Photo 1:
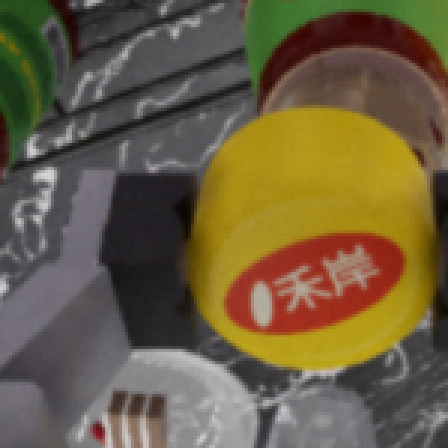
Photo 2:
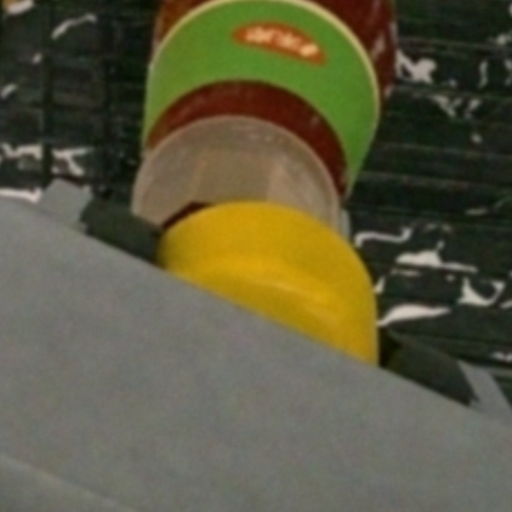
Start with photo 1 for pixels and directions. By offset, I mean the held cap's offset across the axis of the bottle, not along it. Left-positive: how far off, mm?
5.7 mm
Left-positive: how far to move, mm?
-5.7 mm
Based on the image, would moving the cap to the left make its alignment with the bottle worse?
Yes
